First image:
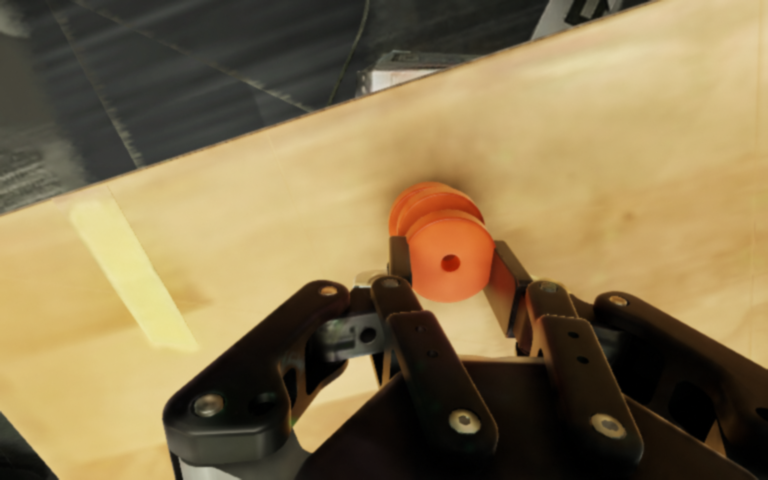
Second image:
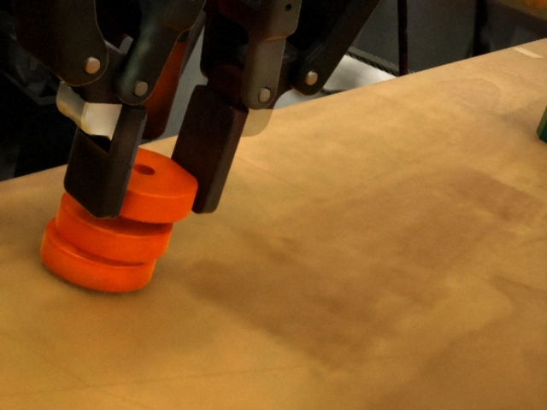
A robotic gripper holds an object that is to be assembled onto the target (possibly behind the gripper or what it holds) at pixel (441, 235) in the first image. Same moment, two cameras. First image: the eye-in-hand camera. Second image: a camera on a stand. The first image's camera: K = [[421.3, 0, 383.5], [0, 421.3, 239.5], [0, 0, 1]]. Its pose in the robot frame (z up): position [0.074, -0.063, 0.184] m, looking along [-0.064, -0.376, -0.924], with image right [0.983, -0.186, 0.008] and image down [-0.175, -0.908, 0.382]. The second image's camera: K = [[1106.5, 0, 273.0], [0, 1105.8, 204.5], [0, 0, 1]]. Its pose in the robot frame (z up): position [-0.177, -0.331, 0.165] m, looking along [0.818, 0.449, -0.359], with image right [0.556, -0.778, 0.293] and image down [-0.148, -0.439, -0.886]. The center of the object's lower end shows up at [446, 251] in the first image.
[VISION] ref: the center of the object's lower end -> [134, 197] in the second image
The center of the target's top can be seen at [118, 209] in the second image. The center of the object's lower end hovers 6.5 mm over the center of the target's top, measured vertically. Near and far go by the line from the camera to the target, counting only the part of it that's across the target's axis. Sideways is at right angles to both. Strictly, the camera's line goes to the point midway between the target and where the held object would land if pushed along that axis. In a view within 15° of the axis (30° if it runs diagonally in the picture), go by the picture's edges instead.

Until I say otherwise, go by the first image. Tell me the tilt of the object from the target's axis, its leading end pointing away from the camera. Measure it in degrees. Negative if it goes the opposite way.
-0.5

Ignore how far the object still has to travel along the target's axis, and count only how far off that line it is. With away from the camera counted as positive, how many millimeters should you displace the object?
-4.5 mm

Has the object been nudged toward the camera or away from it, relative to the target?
Away from it
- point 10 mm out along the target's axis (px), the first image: [445, 244]
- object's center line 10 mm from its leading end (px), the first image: [449, 262]
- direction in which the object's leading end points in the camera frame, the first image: [0.00, -0.39, 0.92]
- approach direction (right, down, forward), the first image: [-0.01, -0.38, 0.92]
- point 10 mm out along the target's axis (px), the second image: [126, 181]
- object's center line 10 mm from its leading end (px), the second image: [142, 169]
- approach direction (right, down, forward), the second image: [-0.29, 0.89, 0.36]
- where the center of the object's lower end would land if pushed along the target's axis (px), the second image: [129, 215]
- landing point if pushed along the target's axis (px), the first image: [443, 245]
